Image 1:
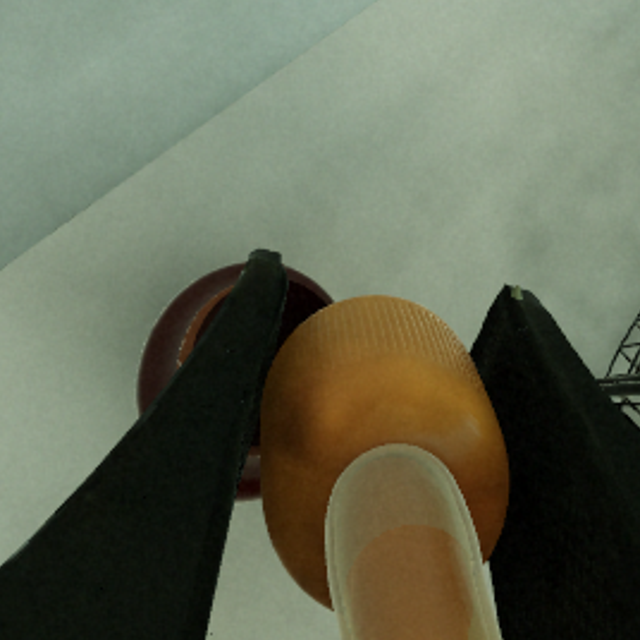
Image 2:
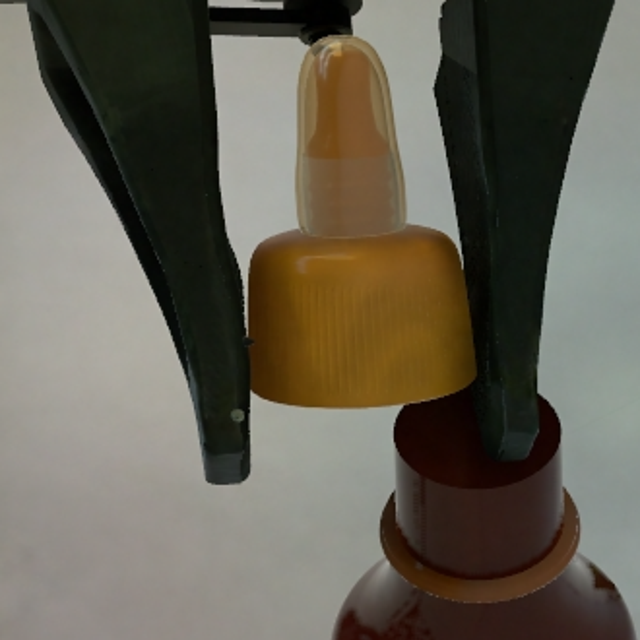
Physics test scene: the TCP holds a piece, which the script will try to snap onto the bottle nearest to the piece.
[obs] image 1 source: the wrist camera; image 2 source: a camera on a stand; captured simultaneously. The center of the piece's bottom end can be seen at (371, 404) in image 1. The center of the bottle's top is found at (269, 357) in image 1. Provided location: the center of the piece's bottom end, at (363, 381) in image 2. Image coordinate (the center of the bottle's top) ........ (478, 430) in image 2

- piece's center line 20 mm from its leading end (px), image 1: (390, 491)
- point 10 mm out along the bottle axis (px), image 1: (274, 351)
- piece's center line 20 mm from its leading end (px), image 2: (356, 244)
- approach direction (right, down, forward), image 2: [-0.04, 0.75, 0.66]
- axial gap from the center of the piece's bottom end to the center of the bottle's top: 7.6 mm
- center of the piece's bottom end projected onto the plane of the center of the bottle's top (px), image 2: (365, 420)
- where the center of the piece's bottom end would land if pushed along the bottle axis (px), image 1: (361, 405)

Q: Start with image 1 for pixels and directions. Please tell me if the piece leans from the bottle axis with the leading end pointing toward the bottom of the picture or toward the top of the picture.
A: up

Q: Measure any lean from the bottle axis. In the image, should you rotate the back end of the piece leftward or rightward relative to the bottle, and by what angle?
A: Rightward, 5°

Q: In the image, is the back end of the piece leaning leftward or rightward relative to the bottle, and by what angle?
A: Leftward, 5°

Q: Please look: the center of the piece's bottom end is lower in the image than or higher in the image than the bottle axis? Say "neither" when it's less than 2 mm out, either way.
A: lower

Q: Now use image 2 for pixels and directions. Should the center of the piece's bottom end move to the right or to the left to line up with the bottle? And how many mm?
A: 16.3 mm right

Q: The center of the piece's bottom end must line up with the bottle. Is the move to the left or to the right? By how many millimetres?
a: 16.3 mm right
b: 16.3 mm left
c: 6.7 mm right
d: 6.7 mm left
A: a

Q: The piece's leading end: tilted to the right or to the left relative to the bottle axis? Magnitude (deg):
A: 1° right

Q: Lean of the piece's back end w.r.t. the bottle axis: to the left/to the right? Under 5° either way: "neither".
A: neither

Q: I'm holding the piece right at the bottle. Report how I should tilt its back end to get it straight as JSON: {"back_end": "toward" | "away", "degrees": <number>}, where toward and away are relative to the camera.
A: {"back_end": "toward", "degrees": 28}

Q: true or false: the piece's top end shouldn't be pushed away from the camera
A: true
